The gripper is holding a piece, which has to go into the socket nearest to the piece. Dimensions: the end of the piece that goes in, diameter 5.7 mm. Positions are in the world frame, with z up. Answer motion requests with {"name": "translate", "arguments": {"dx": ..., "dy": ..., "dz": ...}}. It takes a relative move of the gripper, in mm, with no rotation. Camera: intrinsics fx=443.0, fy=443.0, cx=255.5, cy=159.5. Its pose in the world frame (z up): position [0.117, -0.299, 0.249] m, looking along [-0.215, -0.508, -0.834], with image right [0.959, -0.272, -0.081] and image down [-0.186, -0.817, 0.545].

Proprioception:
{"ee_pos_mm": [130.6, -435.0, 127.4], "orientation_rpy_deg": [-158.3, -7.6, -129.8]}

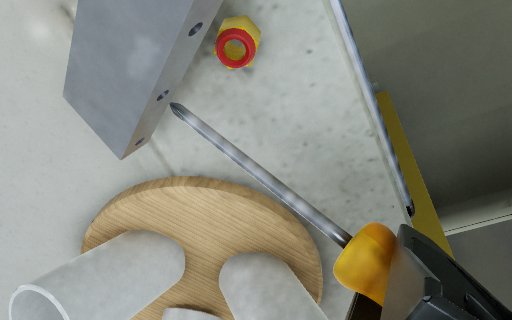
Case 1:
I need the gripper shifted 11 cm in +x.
{"name": "translate", "arguments": {"dx": 110.0, "dy": 0.0, "dz": 0.0}}
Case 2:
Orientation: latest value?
[-158.3, -7.6, -129.8]
